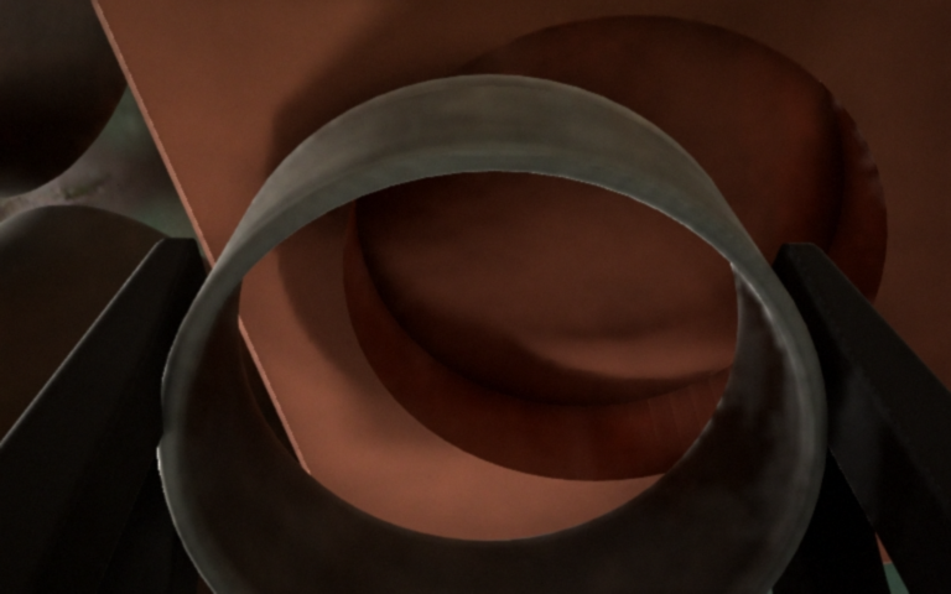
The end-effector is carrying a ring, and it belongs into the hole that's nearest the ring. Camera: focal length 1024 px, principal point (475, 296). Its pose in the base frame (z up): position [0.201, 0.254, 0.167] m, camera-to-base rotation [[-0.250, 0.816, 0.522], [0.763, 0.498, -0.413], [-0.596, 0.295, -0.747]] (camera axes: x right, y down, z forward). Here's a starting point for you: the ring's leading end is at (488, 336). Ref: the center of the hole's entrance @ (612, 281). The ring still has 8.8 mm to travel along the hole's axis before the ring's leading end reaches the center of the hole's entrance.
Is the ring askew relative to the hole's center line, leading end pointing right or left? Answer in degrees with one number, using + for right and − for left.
-1
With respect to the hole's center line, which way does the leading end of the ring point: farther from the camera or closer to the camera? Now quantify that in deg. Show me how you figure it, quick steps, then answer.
If it were straight, the ring would be seen about 35° from end-on
It's seen about 27° from end-on
Its tail end leans 35 - 27 = 8° closer to the camera, so its leading end points farther from the camera
Answer: Farther, 8°
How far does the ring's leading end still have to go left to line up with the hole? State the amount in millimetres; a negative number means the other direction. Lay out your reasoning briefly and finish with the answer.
Leading end at (488, 336), hole at (612, 281)
Gap along the axis ≈ 8.8 mm
Pushed straight in, it lands at (487, 293)
Its miss has a component of 126.0 px left
Scale that way ≈ 8.68 px/mm
Offset = 126.0 / 8.68 = 14.5 mm
Answer: -14.5
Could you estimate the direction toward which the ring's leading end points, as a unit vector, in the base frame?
[0.13, -0.58, -0.80]
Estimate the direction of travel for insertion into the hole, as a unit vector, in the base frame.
[0.00, -0.62, -0.78]
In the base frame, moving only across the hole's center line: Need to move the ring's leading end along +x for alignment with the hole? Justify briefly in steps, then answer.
Move right ≈ 14.5 mm, along [-0.39, 0.72, -0.57]
Move farther from the camera ≈ 0.5 mm, along [0.92, 0.30, -0.24]
x: 14.5 × -0.39 + 0.5 × 0.92 = -5.2 mm
Answer: No
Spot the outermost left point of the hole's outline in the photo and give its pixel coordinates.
(348, 313)
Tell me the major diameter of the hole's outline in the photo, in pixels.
548 px
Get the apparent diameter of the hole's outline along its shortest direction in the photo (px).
460 px
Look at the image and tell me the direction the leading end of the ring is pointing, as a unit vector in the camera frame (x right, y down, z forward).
[0.00, -0.42, 0.91]
